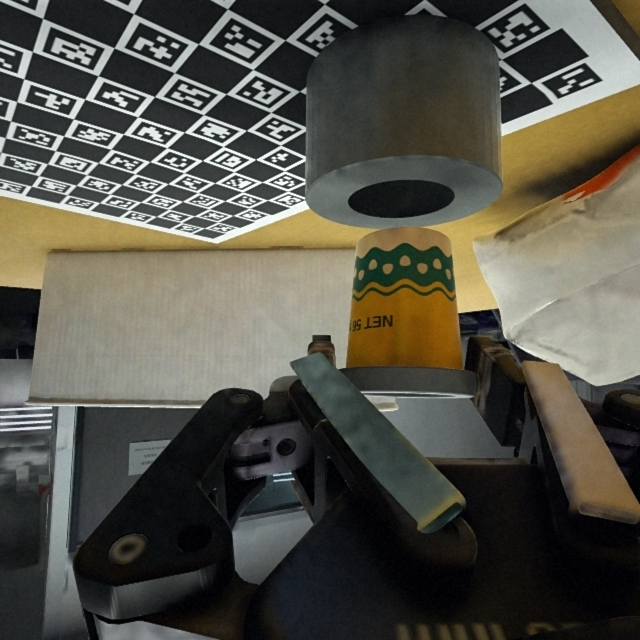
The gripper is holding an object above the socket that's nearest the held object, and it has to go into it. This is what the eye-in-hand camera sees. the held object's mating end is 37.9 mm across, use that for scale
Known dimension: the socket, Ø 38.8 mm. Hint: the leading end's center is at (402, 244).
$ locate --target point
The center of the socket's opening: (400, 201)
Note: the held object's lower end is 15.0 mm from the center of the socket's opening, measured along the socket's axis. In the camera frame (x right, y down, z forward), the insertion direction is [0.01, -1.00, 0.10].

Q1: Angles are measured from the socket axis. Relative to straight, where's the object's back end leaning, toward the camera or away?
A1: It's leaning toward the camera.
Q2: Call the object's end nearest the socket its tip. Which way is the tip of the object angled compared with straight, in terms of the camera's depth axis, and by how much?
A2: Away from the camera, 6°
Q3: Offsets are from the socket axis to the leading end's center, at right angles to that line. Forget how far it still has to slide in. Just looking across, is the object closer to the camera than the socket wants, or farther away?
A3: farther away
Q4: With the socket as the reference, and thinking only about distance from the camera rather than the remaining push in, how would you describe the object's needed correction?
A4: Closer to the camera
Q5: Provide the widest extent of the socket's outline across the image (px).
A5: 107
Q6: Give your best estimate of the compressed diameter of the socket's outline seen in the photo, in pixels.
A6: 38
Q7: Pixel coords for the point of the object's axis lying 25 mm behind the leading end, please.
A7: (402, 308)
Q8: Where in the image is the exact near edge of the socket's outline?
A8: (399, 179)
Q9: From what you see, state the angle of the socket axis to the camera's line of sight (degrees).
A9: 70
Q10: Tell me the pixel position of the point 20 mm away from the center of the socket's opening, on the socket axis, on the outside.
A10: (400, 254)
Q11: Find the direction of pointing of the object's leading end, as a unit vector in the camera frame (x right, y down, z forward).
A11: [0.03, -0.98, 0.20]
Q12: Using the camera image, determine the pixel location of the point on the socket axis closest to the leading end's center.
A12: (400, 240)
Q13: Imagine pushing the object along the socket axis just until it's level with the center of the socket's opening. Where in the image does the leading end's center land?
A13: (402, 206)
